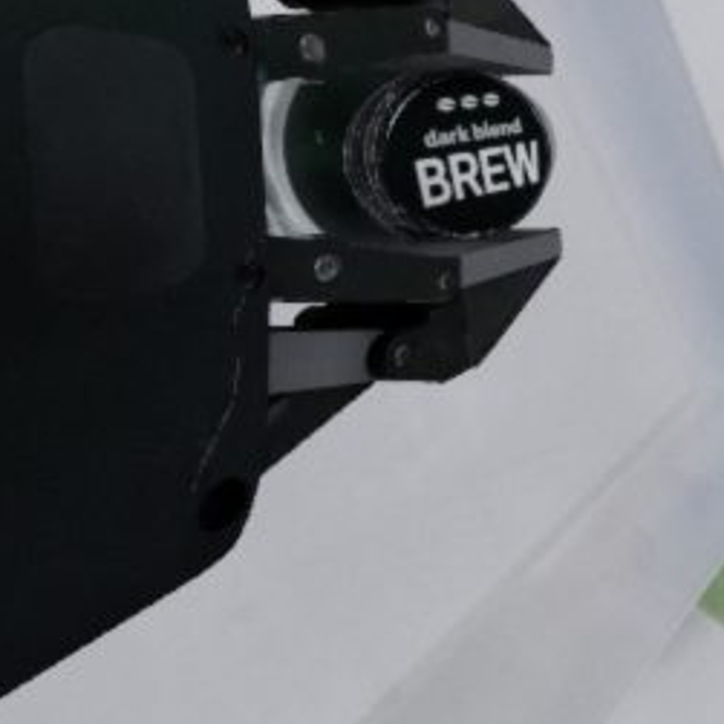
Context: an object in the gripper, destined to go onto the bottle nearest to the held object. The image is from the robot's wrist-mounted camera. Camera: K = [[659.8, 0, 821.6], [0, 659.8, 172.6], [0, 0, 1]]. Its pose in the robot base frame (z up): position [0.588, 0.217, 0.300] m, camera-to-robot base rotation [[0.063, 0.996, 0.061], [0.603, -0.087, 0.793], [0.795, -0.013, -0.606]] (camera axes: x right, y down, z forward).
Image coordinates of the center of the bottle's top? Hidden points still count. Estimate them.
(494, 146)
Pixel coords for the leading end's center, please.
(437, 155)
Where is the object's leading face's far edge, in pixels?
(515, 149)
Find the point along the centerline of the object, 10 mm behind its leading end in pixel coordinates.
(458, 154)
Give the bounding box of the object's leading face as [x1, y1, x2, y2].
[340, 73, 516, 238]
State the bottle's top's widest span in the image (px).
137 px
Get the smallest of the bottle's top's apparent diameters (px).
131 px
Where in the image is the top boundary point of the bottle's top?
(487, 78)
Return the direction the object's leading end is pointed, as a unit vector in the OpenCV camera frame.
[-0.81, 0.00, 0.59]
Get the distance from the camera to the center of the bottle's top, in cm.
18.6 cm
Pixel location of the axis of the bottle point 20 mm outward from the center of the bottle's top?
(537, 143)
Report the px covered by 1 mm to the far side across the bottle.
4.0
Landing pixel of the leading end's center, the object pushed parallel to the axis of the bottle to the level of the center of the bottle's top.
(431, 156)
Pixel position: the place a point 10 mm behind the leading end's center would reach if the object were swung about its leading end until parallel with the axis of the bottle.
(457, 154)
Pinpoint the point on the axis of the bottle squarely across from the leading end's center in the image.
(500, 145)
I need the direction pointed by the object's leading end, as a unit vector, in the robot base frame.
[-0.01, -0.02, -1.00]
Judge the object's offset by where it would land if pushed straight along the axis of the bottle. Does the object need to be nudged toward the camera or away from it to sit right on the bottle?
Away from it
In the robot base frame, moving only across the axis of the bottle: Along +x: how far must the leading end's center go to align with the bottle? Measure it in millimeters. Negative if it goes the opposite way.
-1.5
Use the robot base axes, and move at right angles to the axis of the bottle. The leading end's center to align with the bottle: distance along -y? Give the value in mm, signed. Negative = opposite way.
-15.0
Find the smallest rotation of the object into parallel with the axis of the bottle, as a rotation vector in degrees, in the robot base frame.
[1, -1, 0]
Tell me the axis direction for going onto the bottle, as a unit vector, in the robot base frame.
[0.00, 0.00, -1.00]
